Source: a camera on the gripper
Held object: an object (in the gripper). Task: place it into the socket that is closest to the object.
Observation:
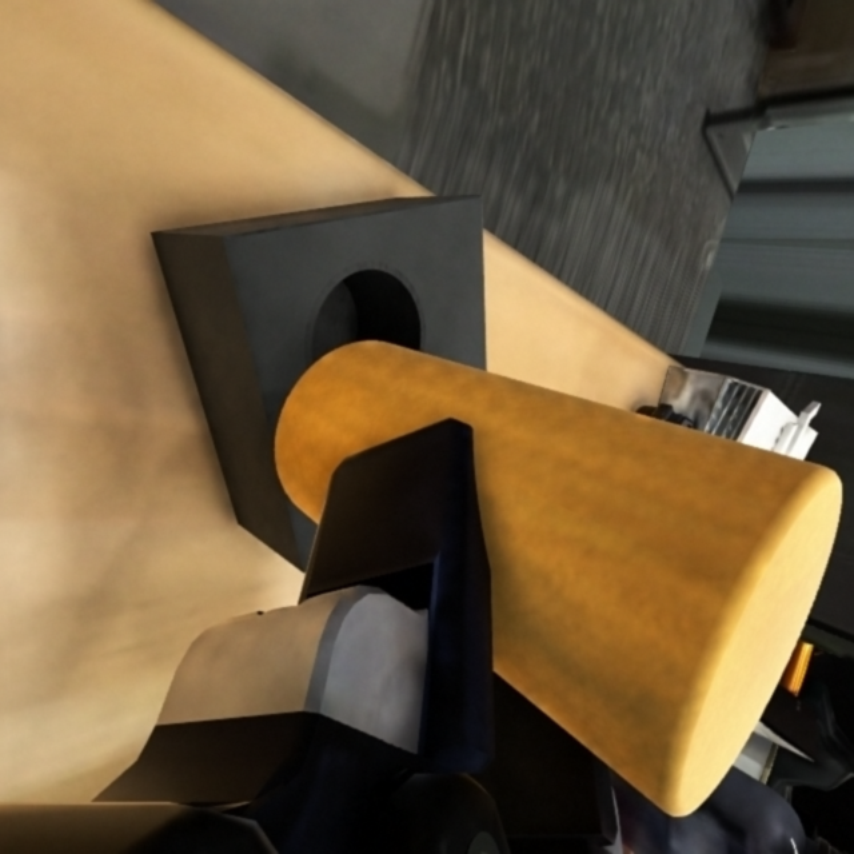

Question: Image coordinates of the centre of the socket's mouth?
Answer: [371, 343]

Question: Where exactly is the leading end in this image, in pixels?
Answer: [360, 433]

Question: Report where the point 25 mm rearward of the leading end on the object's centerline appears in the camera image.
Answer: [443, 477]

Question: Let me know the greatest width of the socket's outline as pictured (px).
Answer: 145

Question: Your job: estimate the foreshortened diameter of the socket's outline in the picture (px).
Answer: 108

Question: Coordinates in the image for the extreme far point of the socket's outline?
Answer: [417, 361]

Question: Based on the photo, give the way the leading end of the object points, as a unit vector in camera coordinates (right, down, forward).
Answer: [-0.65, -0.29, 0.71]

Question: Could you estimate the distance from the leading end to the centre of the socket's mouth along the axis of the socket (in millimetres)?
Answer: 30.5

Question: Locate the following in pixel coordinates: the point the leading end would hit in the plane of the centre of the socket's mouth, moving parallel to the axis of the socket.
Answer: [278, 399]

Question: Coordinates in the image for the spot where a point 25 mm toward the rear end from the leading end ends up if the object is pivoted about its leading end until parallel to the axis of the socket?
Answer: [455, 471]

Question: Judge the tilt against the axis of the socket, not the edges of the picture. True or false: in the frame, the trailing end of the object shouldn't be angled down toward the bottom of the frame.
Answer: True

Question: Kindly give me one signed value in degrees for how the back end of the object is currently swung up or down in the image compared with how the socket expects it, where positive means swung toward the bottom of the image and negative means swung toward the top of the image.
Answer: +3°

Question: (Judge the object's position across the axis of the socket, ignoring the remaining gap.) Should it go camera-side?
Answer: No.

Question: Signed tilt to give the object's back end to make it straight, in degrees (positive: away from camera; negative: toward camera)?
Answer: +6°
